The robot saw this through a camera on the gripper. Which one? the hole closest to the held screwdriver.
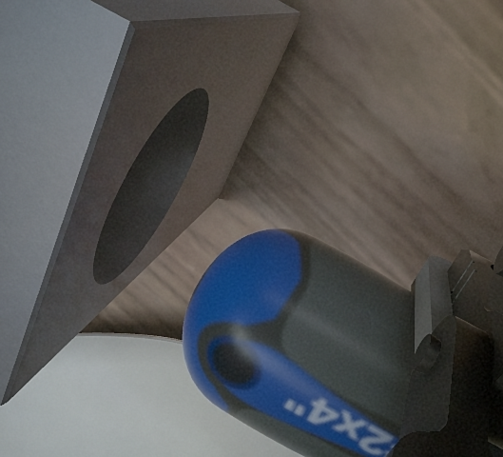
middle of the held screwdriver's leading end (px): [200, 282]
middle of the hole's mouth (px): [155, 188]
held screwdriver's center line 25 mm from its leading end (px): [312, 345]
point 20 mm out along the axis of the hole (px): [244, 235]
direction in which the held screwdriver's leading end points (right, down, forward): [-0.87, -0.48, 0.08]
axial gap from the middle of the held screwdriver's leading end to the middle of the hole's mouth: 17.0 mm
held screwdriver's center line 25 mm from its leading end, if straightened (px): [312, 342]
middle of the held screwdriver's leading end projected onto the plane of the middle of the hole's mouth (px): [124, 242]

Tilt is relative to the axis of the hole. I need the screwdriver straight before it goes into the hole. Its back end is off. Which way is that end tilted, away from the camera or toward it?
Toward the camera.

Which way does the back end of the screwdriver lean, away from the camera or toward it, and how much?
Toward the camera, 5 degrees.

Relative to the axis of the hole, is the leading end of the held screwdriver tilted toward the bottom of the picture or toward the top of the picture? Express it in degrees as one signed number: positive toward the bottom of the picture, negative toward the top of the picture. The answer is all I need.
-1
